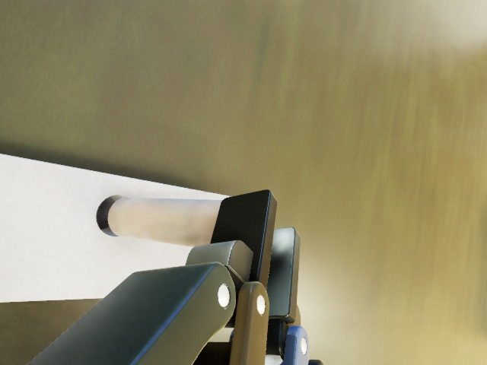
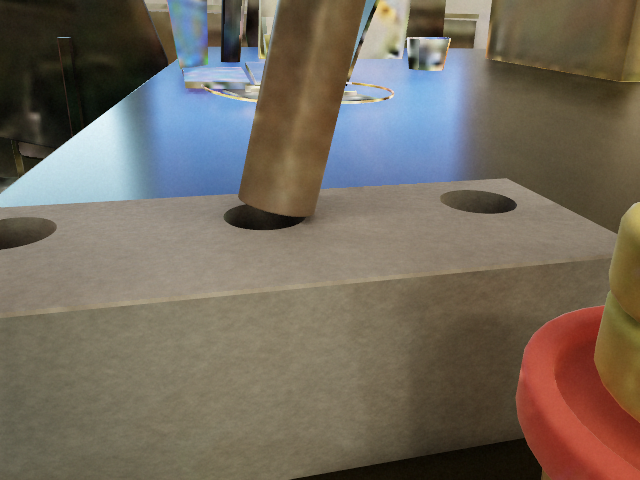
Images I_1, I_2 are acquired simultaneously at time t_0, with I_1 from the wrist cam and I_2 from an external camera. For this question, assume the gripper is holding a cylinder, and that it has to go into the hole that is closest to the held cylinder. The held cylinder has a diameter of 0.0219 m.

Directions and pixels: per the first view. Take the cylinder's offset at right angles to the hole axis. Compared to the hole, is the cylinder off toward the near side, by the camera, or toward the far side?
Toward the far side, 3.3 mm.

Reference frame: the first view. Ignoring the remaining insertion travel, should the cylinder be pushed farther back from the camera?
No.

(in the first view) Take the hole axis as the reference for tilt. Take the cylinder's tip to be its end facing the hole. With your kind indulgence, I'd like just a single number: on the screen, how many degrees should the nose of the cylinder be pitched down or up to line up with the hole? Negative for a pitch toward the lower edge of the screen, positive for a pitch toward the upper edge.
+4°

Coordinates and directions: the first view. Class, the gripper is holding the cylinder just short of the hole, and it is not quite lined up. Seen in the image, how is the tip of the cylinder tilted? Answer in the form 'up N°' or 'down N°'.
down 4°

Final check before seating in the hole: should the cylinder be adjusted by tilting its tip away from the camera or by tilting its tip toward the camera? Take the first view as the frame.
It should be adjusted by tilting its tip 13° away from the camera.

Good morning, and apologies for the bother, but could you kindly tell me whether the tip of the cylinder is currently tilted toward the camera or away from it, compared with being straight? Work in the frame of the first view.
Toward
